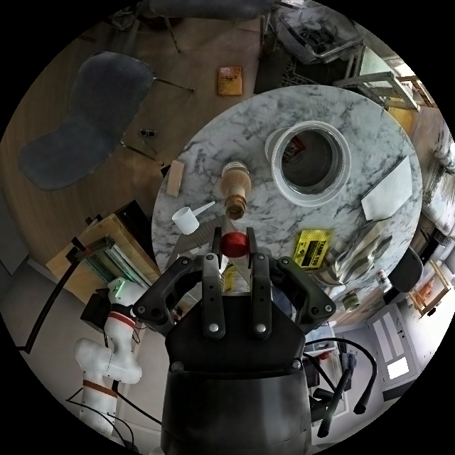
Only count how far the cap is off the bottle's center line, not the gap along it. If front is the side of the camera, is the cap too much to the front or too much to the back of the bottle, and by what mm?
Too much to the back, 9.4 mm.
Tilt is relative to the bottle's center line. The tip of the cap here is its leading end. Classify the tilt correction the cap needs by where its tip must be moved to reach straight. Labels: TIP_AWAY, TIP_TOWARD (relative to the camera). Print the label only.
TIP_AWAY
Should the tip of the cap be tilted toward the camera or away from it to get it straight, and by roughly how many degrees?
Away from the camera, 13°
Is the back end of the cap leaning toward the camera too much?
No
